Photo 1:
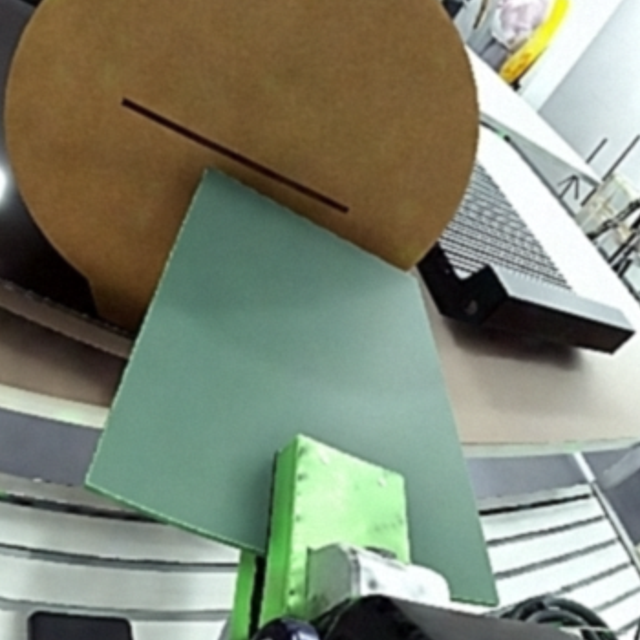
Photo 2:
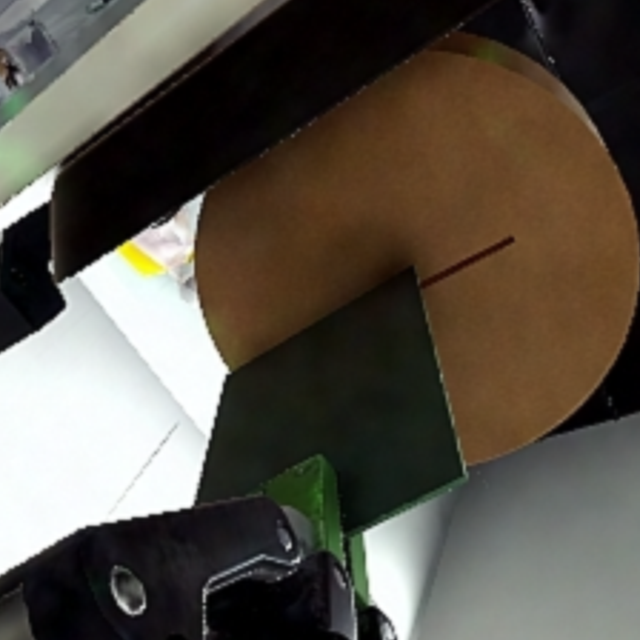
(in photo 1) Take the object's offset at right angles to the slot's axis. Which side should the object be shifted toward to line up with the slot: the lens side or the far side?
the lens side
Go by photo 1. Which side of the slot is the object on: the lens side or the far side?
the far side
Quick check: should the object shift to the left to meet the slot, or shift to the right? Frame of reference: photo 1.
It should shift to the left.
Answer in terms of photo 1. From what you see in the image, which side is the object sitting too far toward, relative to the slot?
The right
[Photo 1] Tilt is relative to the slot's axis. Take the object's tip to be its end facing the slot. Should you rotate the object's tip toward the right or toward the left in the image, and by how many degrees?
Toward the left, 4°
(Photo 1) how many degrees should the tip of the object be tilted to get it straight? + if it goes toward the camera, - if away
+9°
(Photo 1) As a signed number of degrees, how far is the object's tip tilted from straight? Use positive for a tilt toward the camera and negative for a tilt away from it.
-9°
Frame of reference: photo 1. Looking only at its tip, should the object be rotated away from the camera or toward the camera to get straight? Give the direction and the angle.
Toward the camera, 9°
